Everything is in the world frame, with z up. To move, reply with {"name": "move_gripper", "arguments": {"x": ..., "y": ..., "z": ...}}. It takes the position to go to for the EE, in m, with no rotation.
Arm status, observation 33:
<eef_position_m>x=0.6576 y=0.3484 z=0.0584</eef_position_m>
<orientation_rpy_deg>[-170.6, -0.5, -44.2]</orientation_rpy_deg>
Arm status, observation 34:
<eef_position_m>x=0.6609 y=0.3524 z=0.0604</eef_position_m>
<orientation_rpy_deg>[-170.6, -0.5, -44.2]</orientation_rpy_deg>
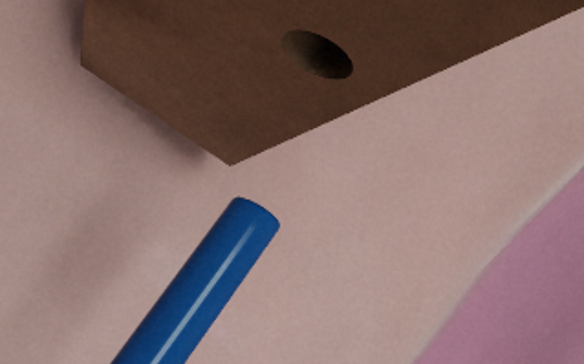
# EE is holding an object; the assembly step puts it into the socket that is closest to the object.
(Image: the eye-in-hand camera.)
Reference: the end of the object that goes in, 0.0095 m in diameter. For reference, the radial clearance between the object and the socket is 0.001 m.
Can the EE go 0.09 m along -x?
{"name": "move_gripper", "arguments": {"x": 0.5709, "y": 0.3524, "z": 0.0604}}
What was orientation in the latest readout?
[-170.6, -0.5, -44.2]
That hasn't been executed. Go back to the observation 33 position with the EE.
{"name": "move_gripper", "arguments": {"x": 0.6576, "y": 0.3484, "z": 0.0584}}
